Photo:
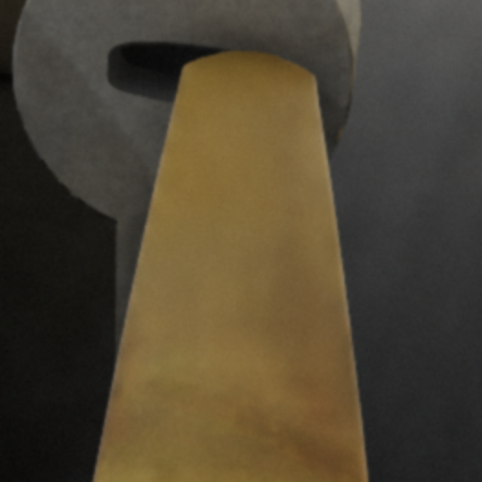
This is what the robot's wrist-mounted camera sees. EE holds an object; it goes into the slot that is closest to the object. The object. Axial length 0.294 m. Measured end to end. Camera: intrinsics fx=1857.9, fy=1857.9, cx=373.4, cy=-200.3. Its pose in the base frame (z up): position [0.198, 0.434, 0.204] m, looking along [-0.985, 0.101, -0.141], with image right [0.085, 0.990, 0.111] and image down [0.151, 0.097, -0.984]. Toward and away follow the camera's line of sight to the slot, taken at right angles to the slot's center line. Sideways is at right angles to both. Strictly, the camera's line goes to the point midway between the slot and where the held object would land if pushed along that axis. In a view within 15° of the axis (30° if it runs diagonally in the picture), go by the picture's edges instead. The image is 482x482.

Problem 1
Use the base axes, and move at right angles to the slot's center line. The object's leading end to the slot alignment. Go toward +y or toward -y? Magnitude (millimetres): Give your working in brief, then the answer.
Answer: Move to the right ≈ -9.2 mm, along [0.11, 0.96, -0.25]
Move further from the camera ≈ 4.7 mm, along [-0.03, -0.25, -0.97]
y: -9.2 × 0.96 + 4.7 × -0.25 = -10.0 mm
=> -y, 10.0 mm

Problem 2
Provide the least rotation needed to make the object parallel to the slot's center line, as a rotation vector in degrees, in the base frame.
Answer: [0, 0, -4]

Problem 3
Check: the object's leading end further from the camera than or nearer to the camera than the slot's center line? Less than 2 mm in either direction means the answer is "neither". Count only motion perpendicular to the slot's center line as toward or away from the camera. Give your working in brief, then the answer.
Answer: Leading end at x=248, y=70, slot at x=182, y=73
Gap along the axis ≈ 1.9 mm
Pushed straight in, it lands at x=249, y=66
Its miss has a component of 30.1 px nearer to the camera
Scale that way ≈ 6.38 px/mm
Offset = 30.1 / 6.38 = 4.7 mm
=> nearer

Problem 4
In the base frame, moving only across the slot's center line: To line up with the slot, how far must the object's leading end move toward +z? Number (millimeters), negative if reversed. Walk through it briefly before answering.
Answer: Move to the right ≈ -9.2 mm, along [0.11, 0.96, -0.25]
Move further from the camera ≈ 4.7 mm, along [-0.03, -0.25, -0.97]
z: -9.2 × -0.25 + 4.7 × -0.97 = -2.3 mm
=> -2.3

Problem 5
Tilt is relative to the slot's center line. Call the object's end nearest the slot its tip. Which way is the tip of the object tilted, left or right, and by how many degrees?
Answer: Left, 4 degrees

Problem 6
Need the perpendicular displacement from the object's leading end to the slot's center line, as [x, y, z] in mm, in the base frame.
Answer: [-1.1, -10.0, -2.3]

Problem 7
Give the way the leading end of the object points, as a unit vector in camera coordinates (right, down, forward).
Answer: [-0.05, -0.15, 0.99]

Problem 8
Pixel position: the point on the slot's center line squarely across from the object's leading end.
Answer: x=180, y=77

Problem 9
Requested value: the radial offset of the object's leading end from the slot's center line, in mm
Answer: 10.3 mm
